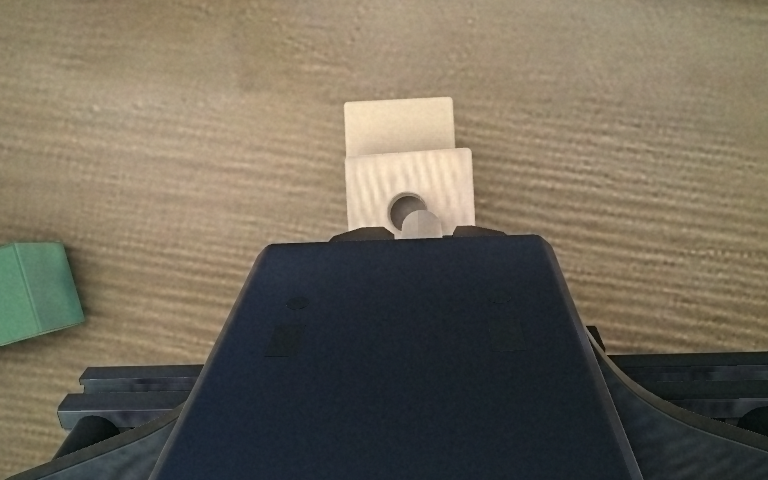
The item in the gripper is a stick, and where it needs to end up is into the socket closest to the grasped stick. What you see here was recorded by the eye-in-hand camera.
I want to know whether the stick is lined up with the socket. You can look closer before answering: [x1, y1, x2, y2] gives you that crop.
[340, 130, 480, 270]
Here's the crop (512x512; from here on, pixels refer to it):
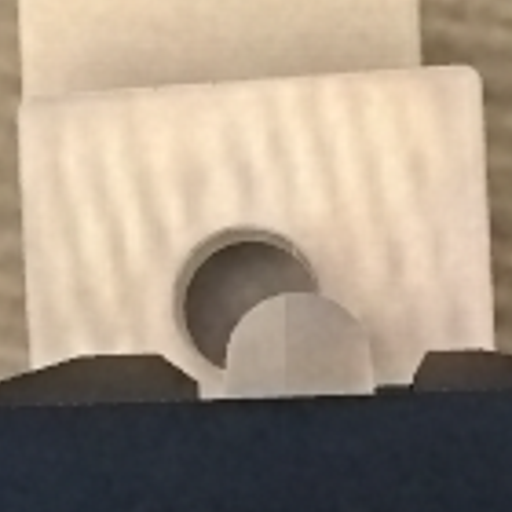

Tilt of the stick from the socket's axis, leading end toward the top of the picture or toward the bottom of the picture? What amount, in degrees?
22° up

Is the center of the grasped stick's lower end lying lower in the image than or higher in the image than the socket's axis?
lower

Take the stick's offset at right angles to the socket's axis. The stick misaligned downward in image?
Yes

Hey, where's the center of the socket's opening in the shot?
(247, 301)

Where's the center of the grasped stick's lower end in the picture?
(298, 358)

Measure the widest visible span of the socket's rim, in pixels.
148

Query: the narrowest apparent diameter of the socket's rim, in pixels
146

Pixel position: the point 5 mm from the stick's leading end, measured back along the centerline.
(298, 387)

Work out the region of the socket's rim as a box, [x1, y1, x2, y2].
[173, 227, 321, 375]

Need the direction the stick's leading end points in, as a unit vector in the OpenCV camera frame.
[0.05, -0.37, 0.93]

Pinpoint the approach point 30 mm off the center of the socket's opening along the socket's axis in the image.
(231, 278)

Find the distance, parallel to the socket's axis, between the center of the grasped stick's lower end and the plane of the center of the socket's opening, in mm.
Can't tell exactly from nearly end-on: roughly 0 to 11 mm. A side view would settle it.

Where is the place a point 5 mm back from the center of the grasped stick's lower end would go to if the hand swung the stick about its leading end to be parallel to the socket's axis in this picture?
(298, 356)

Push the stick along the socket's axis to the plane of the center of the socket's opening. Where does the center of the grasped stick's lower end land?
(299, 359)
